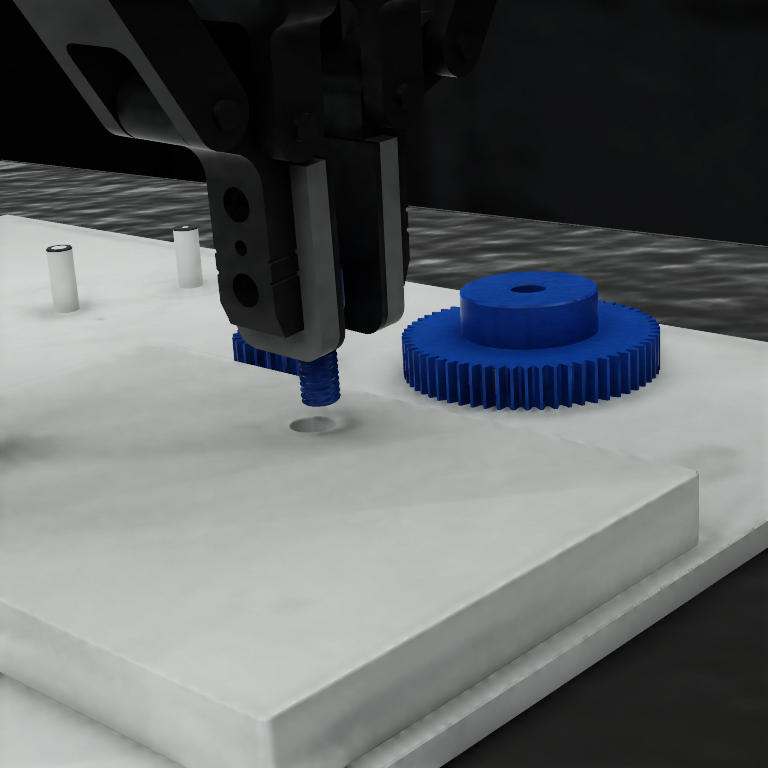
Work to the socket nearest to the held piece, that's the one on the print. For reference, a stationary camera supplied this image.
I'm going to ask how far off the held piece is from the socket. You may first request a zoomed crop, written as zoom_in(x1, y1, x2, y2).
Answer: zoom_in(260, 350, 380, 470)
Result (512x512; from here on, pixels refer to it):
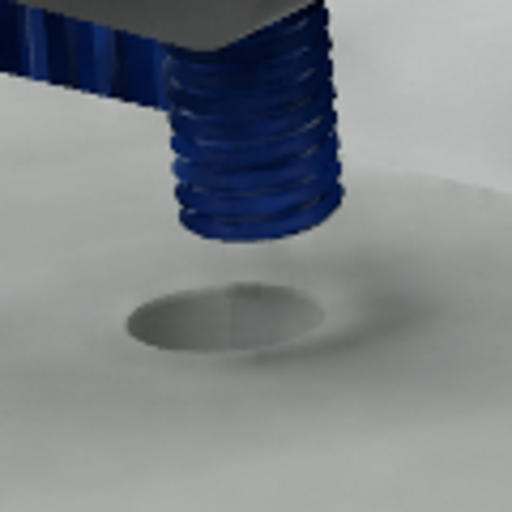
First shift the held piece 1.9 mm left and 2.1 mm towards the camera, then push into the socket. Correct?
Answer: Not yet. Tilt the held piece's top 6° away from the camera, pivoting on its lower end. Then make that move, and push it straight in.
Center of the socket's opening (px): [226, 314]
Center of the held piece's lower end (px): [260, 207]
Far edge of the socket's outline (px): [224, 281]
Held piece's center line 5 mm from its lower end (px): [251, 108]
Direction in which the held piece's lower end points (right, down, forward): [0.06, 0.91, 0.40]
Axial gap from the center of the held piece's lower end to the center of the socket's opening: 4.3 mm
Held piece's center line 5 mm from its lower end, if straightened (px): [252, 104]
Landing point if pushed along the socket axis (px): [267, 295]
